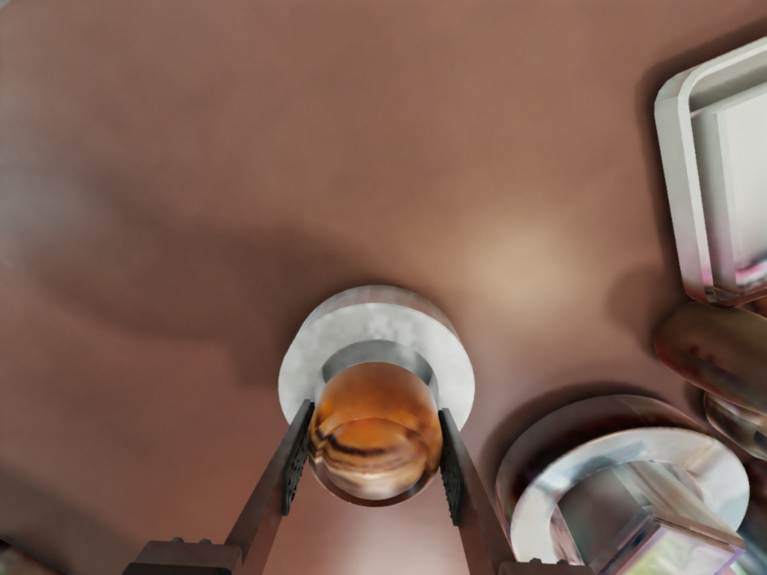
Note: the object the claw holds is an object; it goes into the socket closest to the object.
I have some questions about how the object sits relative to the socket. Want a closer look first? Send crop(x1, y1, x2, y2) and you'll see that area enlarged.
crop(230, 230, 490, 490)
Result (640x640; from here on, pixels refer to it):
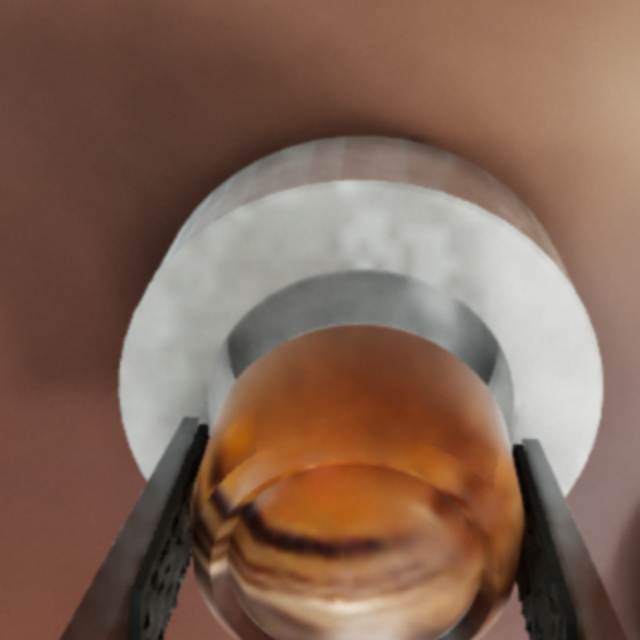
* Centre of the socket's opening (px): [361, 407]
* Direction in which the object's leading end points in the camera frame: [0.01, -0.32, 0.95]
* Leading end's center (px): [361, 438]
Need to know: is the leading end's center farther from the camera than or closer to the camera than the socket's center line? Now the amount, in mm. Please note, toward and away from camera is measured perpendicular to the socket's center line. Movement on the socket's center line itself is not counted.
Farther, 6 mm
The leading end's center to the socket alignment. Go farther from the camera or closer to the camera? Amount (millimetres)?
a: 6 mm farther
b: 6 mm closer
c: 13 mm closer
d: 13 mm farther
b
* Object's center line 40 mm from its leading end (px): [353, 583]
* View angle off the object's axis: 39°
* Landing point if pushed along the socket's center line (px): [361, 429]
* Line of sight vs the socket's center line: 37°
